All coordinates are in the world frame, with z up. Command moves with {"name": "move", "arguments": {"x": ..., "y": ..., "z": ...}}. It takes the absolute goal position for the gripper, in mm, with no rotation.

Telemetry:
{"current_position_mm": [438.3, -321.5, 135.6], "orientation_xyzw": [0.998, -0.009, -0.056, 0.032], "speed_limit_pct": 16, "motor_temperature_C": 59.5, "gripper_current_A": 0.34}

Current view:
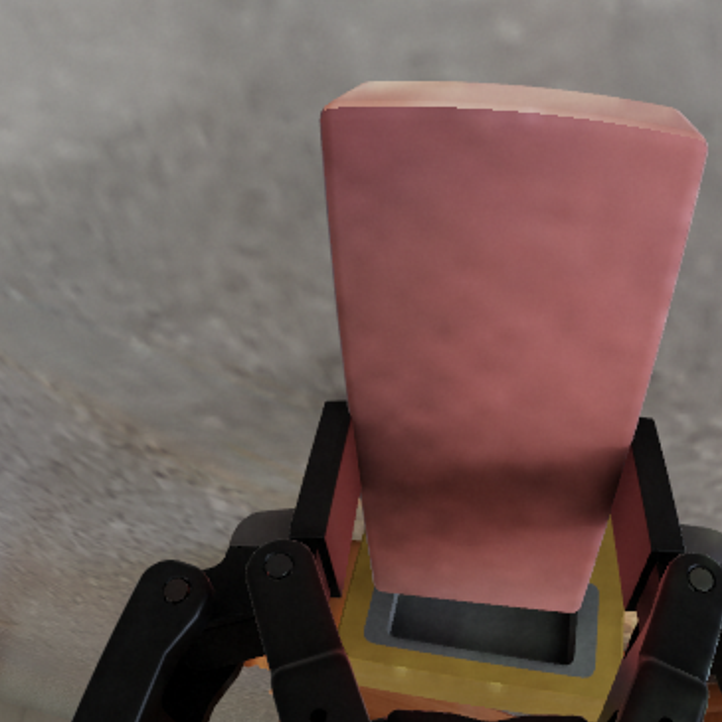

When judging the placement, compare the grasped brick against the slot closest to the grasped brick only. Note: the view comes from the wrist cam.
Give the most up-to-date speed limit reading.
16%
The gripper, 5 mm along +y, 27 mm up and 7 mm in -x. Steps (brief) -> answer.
Now at [438.3, -321.5, 135.6]
Move by [-7.0, 5.0, 27.0]
x: 438.3 - 7.0 = 431.3
y: -321.5 + 5.0 = -316.5
z: 135.6 + 27.0 = 162.6
Answer: {"name": "move", "arguments": {"x": 431.3, "y": -316.5, "z": 162.6}}
